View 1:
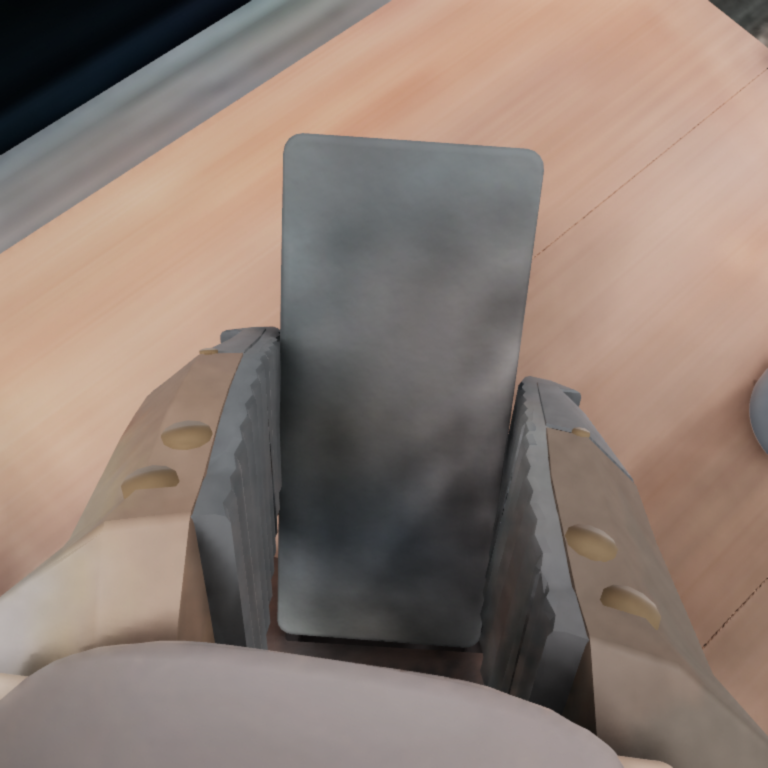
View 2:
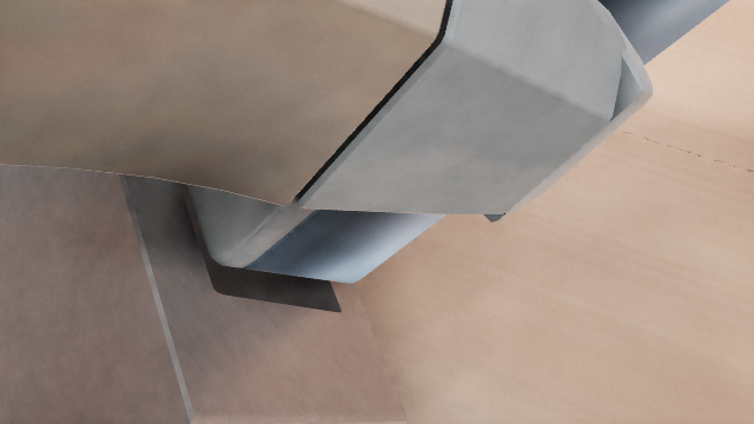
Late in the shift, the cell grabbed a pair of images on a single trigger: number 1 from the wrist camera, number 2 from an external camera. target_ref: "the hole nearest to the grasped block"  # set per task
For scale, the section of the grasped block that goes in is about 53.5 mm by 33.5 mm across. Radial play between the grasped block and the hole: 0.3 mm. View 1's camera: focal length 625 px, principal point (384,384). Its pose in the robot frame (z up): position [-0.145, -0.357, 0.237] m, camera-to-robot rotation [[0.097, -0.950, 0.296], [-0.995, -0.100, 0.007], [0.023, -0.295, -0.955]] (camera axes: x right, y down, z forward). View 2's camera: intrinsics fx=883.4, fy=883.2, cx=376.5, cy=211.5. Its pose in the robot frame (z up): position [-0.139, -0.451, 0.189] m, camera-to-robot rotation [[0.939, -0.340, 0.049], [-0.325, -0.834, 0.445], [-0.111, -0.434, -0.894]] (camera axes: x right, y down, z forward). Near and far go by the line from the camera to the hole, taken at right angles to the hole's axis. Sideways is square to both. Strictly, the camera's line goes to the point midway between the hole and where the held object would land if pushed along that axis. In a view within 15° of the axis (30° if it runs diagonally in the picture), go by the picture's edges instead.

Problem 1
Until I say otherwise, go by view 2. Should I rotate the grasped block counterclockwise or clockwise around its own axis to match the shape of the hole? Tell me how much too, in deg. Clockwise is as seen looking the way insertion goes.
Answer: 1° counterclockwise
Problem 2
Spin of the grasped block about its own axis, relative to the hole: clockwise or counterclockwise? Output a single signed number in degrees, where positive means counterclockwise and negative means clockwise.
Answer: -1
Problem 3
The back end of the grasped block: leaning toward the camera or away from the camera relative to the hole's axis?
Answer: toward
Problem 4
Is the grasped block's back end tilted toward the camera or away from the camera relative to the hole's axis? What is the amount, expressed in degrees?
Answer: 4° toward
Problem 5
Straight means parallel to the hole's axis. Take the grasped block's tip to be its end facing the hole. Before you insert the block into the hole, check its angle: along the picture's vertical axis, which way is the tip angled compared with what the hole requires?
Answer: Down
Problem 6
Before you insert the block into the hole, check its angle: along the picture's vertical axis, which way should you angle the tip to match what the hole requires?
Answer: Up
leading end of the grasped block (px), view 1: (380,602)
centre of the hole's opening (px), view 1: (387,609)
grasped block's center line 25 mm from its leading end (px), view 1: (386,526)
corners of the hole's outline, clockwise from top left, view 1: (301,572), (473,583), (490,653), (283,640)
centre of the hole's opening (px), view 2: (239,179)
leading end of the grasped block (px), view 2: (242,162)
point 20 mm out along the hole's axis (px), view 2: (315,118)
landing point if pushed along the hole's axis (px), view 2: (233,169)
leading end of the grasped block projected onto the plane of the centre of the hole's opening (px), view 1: (379,609)
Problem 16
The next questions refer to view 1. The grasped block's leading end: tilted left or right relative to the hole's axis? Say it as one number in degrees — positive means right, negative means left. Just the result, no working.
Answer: 0
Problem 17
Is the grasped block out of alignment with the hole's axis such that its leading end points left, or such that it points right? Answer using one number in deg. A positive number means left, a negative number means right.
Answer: 0
